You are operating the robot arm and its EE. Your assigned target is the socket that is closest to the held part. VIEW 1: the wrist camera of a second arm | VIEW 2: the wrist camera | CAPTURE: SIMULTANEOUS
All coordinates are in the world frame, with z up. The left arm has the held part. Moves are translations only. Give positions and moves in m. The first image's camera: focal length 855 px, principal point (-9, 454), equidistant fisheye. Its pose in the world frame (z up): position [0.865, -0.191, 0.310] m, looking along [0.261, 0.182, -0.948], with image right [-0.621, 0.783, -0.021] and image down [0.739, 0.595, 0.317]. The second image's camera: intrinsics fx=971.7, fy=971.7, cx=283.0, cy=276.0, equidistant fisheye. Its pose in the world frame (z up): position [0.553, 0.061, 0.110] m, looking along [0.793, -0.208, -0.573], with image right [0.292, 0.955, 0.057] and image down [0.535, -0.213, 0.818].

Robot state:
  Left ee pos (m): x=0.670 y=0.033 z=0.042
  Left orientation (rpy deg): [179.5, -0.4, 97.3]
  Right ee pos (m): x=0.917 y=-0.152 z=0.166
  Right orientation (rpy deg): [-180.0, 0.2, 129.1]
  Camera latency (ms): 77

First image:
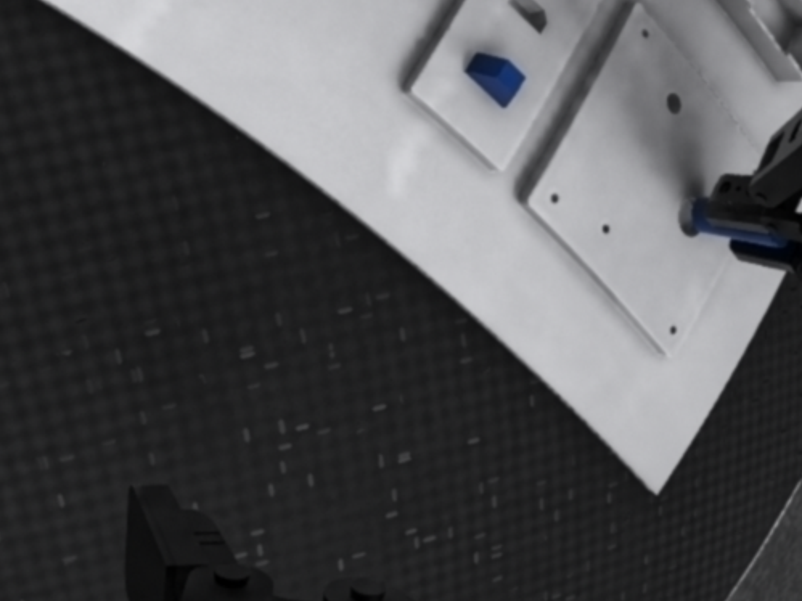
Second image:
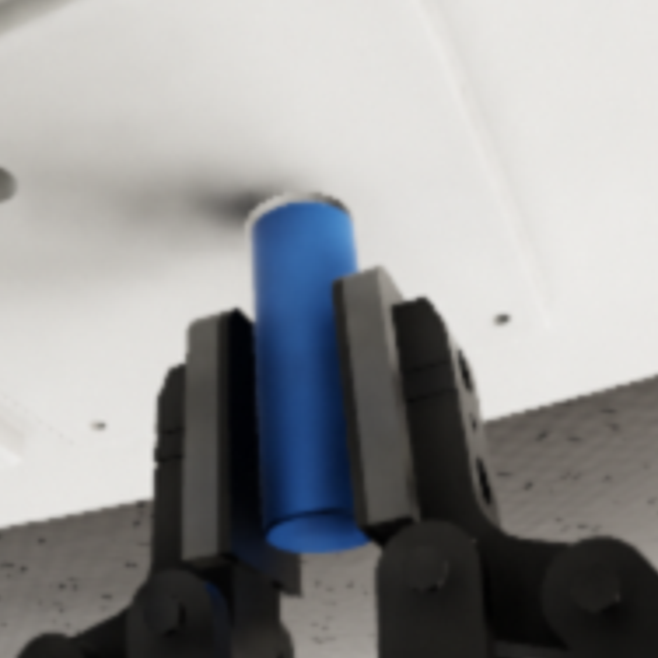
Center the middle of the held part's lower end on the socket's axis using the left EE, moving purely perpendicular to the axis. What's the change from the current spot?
x=0.004 y=-0.001 z=0.000
